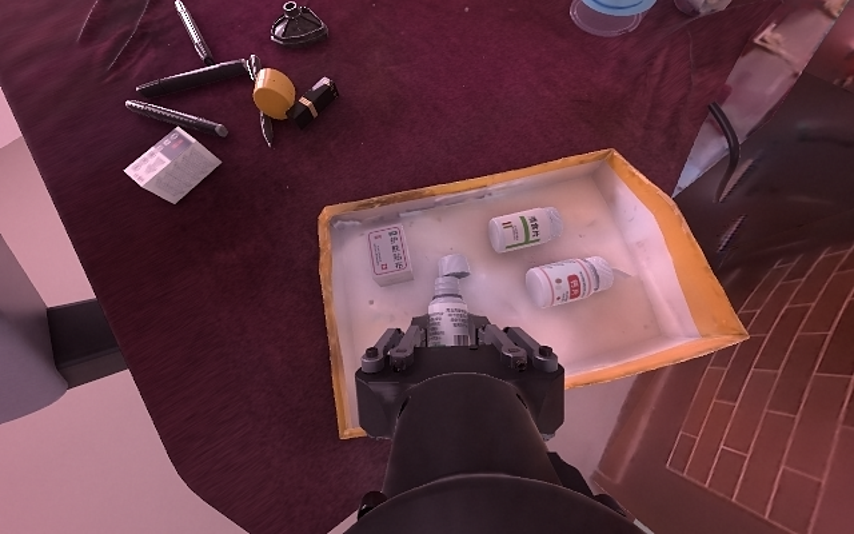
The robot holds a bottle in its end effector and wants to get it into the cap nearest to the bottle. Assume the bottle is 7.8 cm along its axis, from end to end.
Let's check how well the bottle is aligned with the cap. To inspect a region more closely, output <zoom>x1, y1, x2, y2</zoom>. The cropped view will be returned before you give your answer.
<zoom>380, 240, 520, 380</zoom>
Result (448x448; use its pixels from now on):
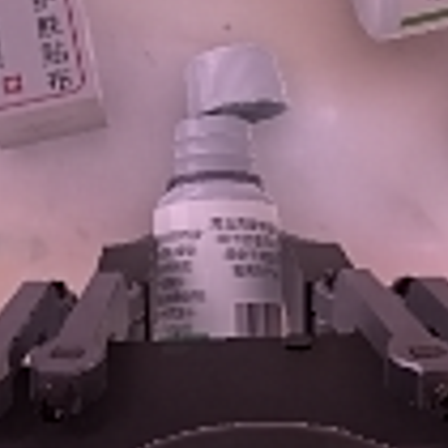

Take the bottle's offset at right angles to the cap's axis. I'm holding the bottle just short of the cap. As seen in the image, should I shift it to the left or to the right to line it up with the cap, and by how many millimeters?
To the right, 8 mm

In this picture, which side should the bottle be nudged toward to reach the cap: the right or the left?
It should be nudged toward the right.

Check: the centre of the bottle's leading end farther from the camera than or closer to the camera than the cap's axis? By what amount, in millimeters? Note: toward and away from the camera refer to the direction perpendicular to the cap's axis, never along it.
Unclear from this view: somewhere between 13 mm closer and 8 mm farther. A closer look or another angle would help.
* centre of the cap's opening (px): (239, 115)
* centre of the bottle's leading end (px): (212, 127)
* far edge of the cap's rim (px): (240, 125)
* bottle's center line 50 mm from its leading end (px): (219, 310)
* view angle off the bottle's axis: 72.3 degrees
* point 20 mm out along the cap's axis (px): (251, 183)
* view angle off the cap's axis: 75.9 degrees
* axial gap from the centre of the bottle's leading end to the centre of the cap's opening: 3 mm
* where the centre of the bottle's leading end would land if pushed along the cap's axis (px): (211, 116)
